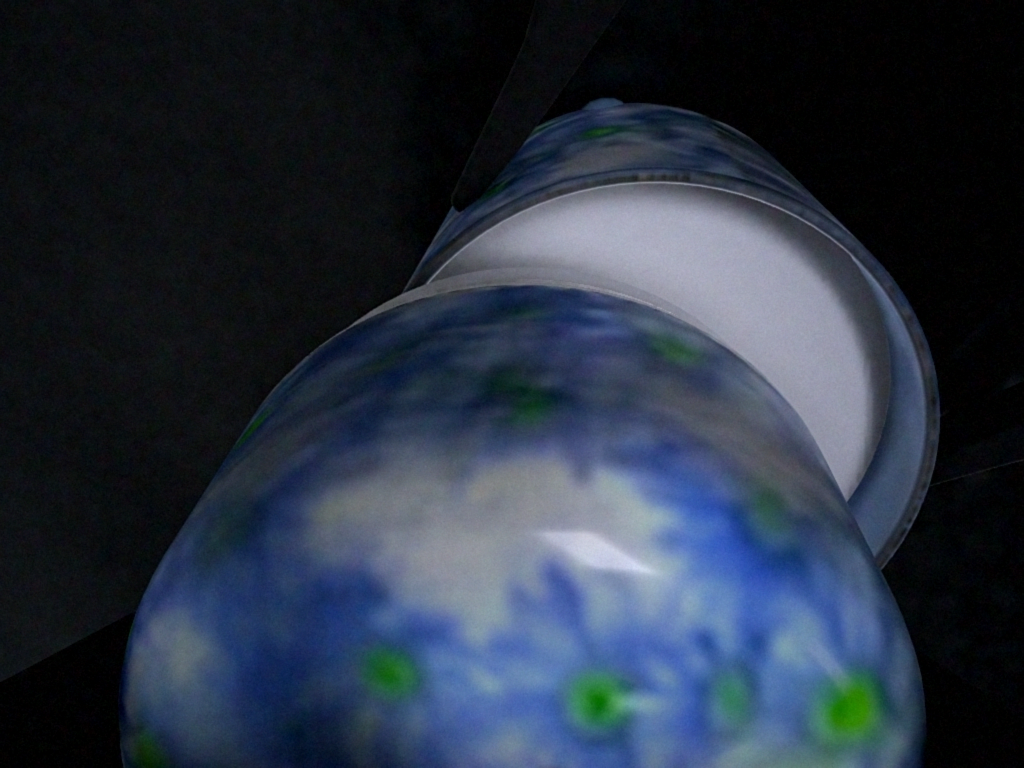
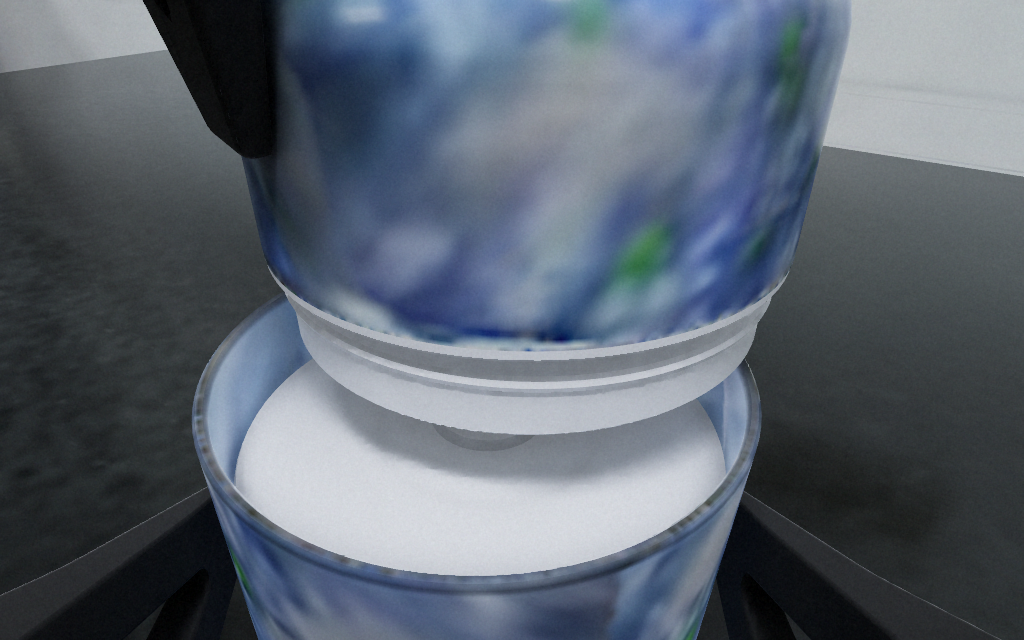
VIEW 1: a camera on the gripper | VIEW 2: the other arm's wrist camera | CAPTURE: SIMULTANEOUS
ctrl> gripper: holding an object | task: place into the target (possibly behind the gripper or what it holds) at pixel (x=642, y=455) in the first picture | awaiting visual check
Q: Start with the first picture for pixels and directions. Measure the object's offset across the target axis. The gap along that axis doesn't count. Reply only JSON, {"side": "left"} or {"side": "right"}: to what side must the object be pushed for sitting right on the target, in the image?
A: {"side": "right"}

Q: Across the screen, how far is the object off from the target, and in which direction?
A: 17.5 mm to the left

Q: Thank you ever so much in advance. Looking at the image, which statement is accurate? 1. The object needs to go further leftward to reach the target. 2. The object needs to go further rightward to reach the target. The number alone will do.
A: 2

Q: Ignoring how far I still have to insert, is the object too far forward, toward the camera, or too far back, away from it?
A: It's too far back.

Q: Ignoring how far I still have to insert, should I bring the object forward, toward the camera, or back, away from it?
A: I should bring it forward.
